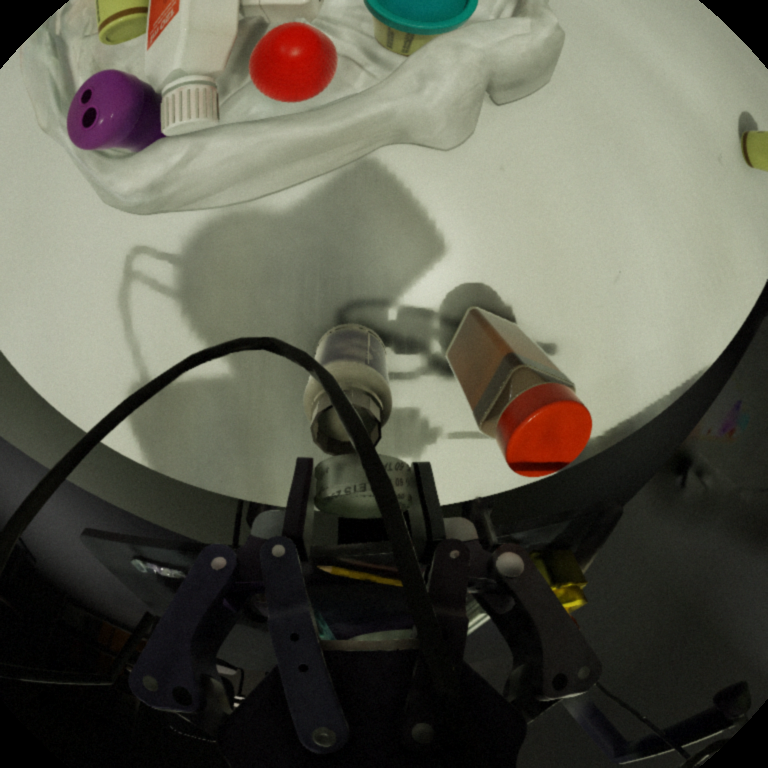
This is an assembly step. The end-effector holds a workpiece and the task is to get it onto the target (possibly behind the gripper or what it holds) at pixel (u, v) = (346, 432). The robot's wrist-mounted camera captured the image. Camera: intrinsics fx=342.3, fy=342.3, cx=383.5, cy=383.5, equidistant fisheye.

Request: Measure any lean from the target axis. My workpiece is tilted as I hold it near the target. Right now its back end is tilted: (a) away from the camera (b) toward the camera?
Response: a
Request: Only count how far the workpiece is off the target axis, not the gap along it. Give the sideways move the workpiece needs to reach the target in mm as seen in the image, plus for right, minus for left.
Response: -7.8 mm
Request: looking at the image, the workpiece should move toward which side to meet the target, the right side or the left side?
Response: the left side
